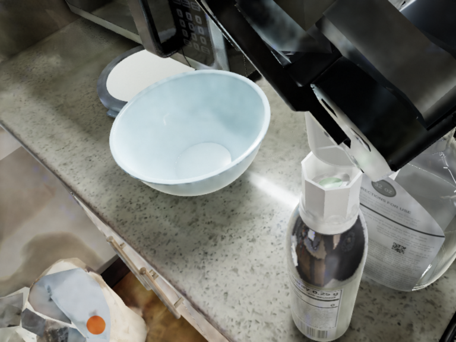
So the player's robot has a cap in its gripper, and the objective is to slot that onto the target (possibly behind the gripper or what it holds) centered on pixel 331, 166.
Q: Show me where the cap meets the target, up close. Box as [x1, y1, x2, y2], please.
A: [260, 100, 400, 240]
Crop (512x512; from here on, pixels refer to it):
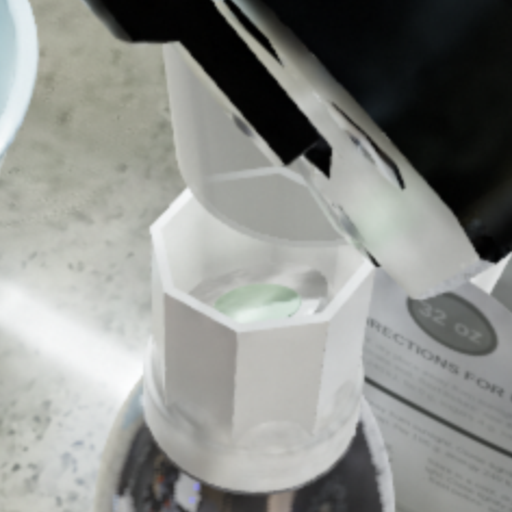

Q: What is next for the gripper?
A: Tilt the cap's back end 5 degrees right and 8 degrees away from the camera, pivoting on its bottom. Move the cap 6 mm left and 8 mm towards the camera. Then guide it straight on.

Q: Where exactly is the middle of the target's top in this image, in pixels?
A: (259,245)

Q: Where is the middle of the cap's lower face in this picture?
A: (315,131)

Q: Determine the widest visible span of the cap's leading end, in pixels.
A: 289

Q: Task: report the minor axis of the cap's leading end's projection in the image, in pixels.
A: 220

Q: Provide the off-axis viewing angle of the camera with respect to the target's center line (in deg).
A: 40

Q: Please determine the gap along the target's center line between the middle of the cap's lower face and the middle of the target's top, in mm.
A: 15

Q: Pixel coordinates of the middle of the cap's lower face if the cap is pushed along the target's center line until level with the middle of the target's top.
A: (307,207)
